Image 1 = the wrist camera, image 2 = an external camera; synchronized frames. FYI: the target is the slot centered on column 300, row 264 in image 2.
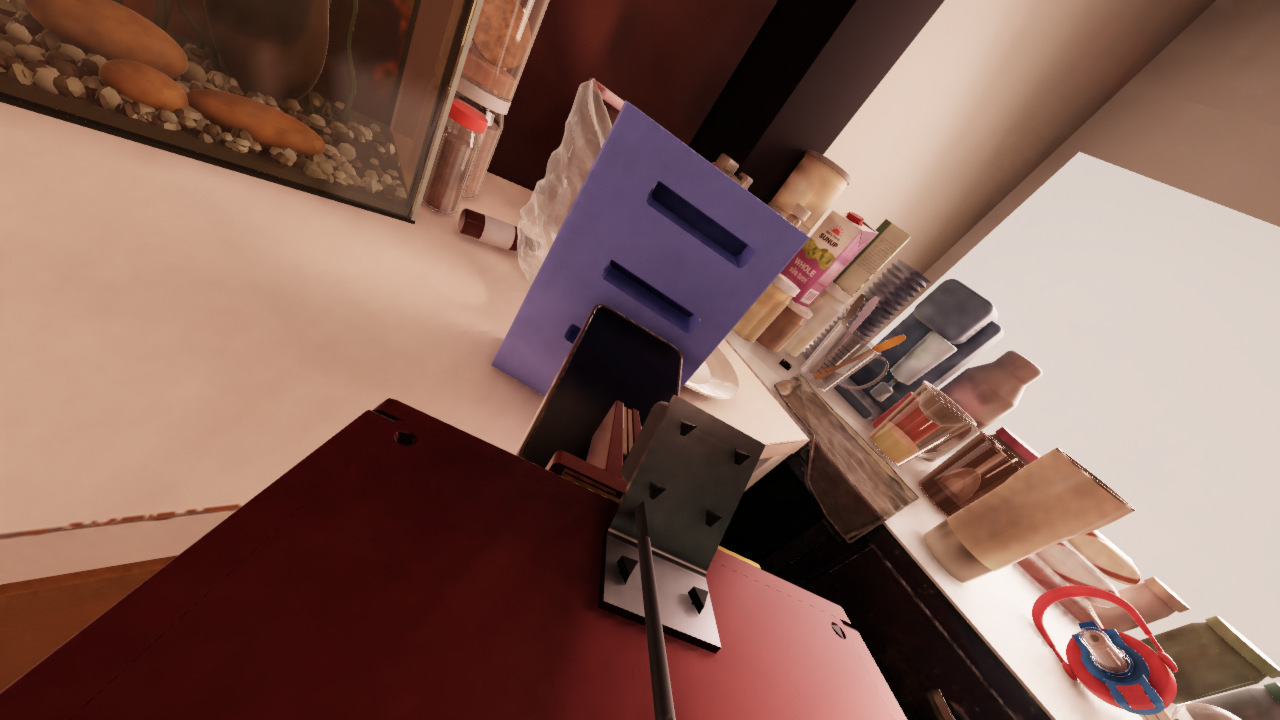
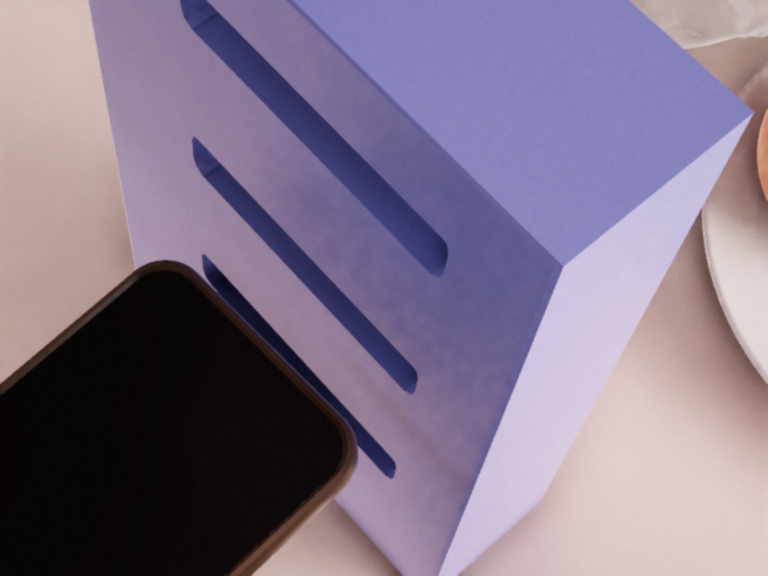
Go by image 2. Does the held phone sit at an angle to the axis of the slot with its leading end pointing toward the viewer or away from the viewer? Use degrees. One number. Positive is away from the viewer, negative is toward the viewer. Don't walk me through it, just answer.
-4
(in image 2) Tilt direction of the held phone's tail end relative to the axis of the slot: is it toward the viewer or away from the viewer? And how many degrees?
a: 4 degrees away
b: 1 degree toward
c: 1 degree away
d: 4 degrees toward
a
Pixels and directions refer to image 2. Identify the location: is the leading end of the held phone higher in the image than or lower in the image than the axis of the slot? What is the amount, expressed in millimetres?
Lower, 11.5 mm
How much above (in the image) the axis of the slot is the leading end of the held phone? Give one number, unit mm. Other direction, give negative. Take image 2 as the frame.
-11.5
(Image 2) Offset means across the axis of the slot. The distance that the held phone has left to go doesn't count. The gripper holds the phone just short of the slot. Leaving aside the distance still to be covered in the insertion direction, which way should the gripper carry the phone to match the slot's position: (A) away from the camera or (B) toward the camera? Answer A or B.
B
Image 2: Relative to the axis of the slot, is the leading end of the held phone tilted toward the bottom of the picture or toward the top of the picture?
Up
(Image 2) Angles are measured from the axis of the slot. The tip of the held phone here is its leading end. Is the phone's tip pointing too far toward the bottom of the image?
No
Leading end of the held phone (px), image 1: (638, 330)
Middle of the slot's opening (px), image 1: (651, 298)
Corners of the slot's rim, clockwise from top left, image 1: (610, 258), (702, 319), (689, 335), (599, 276)
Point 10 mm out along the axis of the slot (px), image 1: (649, 302)
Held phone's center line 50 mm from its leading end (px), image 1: (627, 369)
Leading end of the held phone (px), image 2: (270, 347)
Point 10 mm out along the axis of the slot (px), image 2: (267, 289)
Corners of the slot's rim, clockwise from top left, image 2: (191, 132), (419, 373), (412, 399), (194, 167)
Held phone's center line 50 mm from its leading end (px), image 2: (113, 487)
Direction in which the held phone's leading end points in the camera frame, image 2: [0.72, -0.65, 0.27]
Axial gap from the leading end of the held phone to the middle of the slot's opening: 13.0 mm
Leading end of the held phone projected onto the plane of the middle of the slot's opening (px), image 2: (310, 316)
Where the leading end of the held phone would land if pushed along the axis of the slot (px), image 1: (640, 323)
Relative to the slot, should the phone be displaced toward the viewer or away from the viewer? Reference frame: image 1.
Toward the viewer
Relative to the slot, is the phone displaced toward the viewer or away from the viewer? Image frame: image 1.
Away from the viewer
